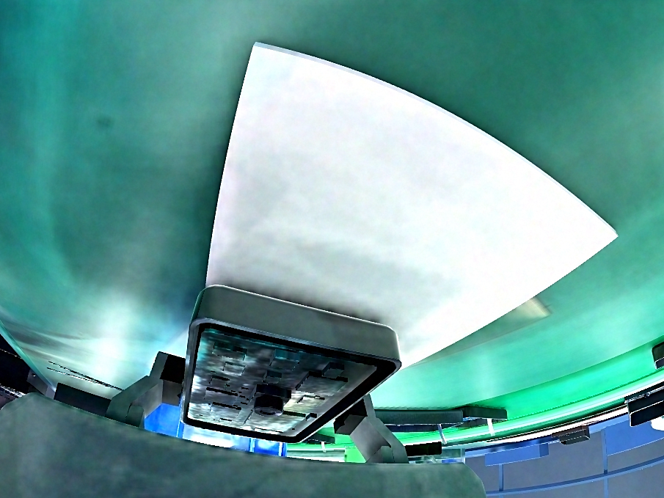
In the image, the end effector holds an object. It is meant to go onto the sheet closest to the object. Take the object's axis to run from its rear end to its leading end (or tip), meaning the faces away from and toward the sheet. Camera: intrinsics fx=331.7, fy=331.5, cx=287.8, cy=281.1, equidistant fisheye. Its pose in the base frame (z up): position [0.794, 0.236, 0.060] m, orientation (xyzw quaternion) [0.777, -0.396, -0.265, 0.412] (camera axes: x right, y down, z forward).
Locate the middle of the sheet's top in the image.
(320, 346)
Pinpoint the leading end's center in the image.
(266, 375)
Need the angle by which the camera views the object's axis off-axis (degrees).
64
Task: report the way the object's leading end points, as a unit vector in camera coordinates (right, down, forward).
[0.06, -0.73, 0.68]
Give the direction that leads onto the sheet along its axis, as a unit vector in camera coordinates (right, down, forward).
[0.09, -0.85, 0.52]
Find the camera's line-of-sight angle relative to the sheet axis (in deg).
69
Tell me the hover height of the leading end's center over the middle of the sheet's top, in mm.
14.6
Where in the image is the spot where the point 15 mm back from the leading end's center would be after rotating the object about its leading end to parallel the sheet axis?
(263, 404)
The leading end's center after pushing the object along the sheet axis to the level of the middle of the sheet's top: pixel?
(269, 347)
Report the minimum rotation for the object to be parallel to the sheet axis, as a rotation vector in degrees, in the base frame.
[5, -10, 0]
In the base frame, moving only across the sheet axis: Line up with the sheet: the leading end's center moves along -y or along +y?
-y
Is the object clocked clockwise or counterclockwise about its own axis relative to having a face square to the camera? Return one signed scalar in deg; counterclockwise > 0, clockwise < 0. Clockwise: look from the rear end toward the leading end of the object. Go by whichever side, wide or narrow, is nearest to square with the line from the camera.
-12
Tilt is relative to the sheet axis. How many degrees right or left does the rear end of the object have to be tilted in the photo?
2° left.
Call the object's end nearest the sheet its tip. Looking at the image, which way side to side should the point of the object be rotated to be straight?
Right
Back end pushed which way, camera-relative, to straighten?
Away from the camera.
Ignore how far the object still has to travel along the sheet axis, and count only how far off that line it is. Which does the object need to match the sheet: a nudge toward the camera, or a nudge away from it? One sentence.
It needs a nudge toward the camera.
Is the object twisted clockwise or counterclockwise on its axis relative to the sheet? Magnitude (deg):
0°
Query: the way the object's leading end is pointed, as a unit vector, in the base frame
[-0.18, -0.08, -0.98]
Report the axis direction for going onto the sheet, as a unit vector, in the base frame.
[0.00, 0.00, -1.00]
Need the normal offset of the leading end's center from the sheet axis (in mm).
26.4
